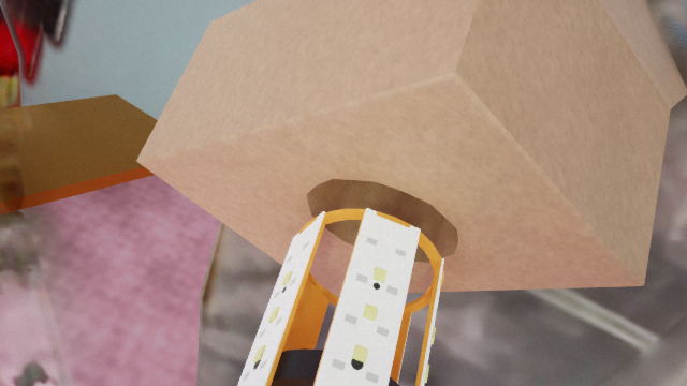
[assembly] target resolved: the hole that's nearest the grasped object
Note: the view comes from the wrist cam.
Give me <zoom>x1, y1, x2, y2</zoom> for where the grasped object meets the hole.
<zoom>210, 66, 530, 386</zoom>
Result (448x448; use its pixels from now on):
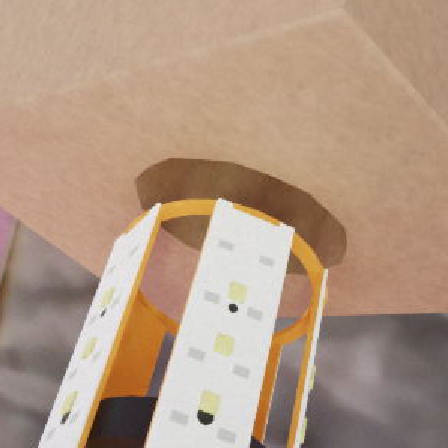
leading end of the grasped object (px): (220, 277)
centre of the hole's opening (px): (239, 220)
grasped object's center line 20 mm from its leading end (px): (197, 364)
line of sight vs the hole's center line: 64 degrees
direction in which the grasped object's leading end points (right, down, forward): [0.22, -0.67, 0.71]
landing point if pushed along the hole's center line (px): (241, 216)
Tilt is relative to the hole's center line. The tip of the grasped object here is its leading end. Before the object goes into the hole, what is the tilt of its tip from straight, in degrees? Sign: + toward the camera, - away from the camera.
-18°
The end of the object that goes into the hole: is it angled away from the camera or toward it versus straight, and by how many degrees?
Away from the camera, 18°
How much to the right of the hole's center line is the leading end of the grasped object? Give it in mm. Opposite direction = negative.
0.0
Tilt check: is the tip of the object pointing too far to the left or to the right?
left
